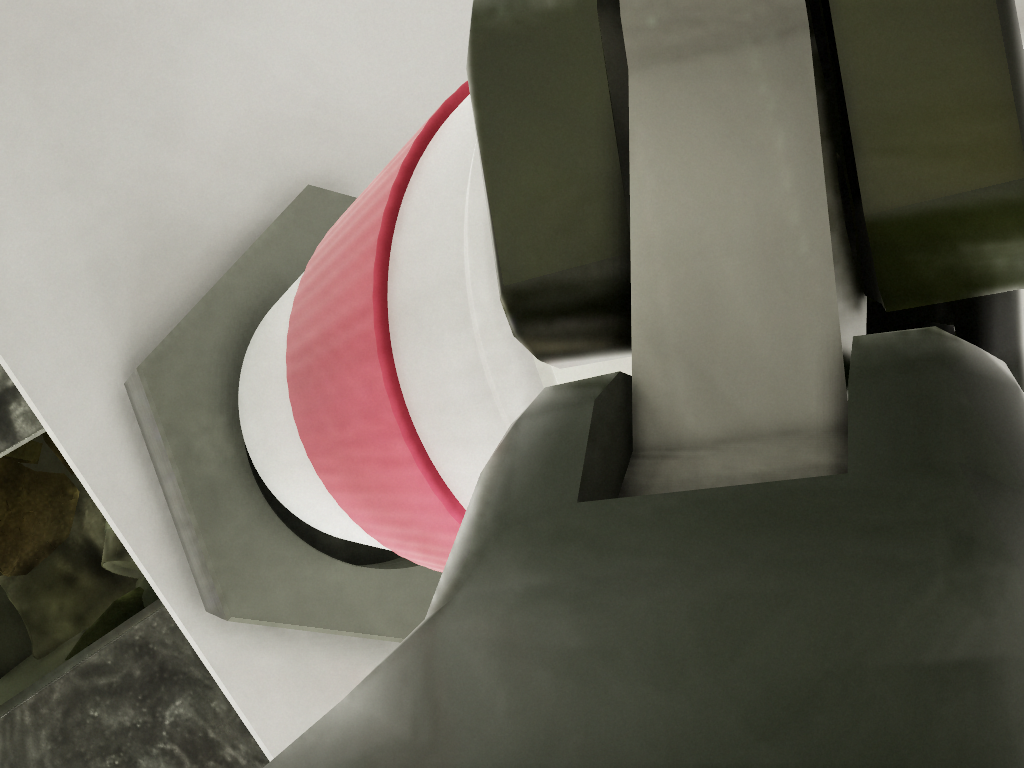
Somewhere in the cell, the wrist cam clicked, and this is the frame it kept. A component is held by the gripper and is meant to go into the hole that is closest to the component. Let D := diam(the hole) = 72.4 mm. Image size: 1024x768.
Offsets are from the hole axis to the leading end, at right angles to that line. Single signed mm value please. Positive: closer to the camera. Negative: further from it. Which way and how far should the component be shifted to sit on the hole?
-3
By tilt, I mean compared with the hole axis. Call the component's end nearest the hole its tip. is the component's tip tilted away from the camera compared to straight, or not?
no
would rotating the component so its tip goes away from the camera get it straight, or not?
yes
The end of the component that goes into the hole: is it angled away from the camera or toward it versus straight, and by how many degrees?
Toward the camera, 3°
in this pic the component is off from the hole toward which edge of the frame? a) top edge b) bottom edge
a
